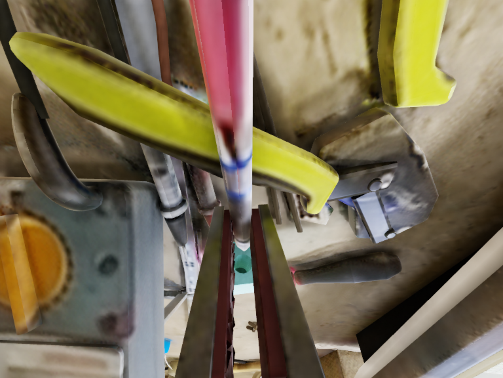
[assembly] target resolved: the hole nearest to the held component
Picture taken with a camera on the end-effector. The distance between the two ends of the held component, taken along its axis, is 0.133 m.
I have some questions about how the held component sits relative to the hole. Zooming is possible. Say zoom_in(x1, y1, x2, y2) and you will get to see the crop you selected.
zoom_in(180, 200, 280, 300)
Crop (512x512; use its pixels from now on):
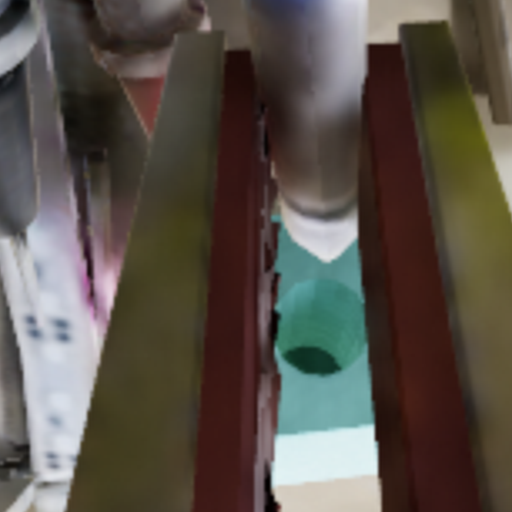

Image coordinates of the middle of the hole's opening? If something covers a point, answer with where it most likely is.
(321, 325)

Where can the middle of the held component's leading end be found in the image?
(327, 252)

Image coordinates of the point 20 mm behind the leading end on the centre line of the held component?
(320, 172)

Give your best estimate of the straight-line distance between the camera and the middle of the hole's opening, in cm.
10.0 cm

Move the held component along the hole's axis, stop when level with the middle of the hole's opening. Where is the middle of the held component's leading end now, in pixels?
(324, 269)

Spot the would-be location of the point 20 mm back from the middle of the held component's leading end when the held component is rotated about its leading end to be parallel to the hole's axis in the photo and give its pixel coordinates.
(343, 179)

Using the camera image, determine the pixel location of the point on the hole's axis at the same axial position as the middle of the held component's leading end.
(324, 311)

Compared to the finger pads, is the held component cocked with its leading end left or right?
Right

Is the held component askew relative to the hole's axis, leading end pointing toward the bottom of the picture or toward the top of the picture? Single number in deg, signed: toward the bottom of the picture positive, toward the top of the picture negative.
2

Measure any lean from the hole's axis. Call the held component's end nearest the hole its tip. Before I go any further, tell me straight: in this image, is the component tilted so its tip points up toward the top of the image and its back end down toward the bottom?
No

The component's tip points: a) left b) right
b

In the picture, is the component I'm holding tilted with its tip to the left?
No

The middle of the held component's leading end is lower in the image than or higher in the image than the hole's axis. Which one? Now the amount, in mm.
5.5 mm higher

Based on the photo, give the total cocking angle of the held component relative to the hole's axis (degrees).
6
